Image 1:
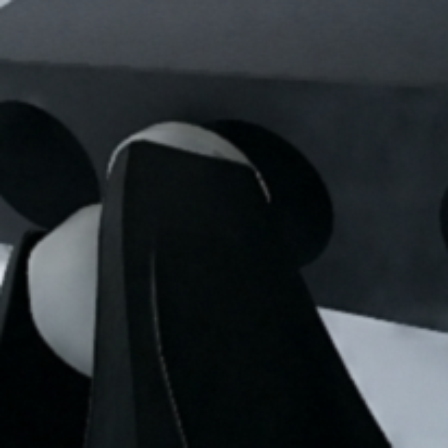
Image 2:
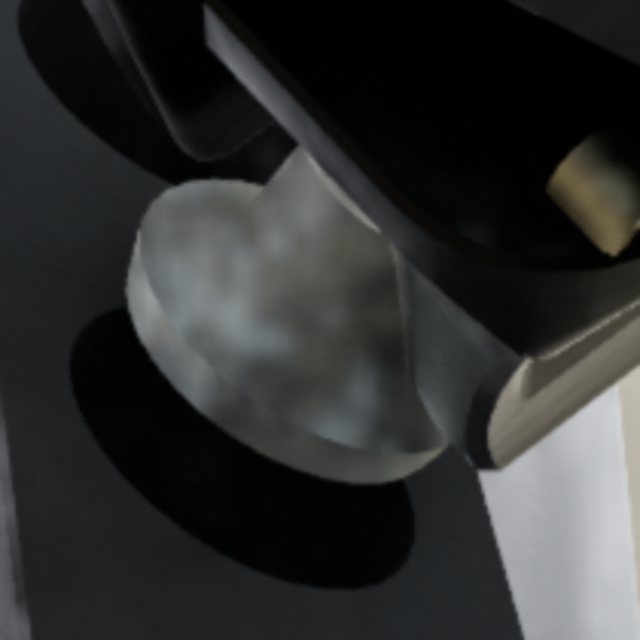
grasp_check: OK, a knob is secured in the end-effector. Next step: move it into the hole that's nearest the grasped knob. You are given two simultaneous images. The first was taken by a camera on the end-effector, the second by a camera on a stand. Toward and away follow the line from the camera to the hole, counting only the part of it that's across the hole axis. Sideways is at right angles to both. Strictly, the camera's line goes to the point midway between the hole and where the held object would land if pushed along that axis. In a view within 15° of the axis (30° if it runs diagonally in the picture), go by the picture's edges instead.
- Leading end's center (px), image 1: (195, 191)
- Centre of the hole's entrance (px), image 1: (249, 197)
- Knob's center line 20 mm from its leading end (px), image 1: (134, 271)
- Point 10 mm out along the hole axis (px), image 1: (220, 233)
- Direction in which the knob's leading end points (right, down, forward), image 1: [0.47, -0.51, 0.72]
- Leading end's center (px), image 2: (285, 353)
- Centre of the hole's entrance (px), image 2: (245, 443)
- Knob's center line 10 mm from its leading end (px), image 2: (353, 250)
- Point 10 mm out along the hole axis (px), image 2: (318, 340)
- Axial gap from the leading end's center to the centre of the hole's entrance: 3.6 mm
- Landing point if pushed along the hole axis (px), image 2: (260, 389)
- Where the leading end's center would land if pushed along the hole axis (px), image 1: (206, 179)
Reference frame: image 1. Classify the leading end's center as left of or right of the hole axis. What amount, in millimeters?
7.1 mm left
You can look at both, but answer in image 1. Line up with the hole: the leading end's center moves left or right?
Right
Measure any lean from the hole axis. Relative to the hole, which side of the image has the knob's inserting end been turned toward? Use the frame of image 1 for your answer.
Left
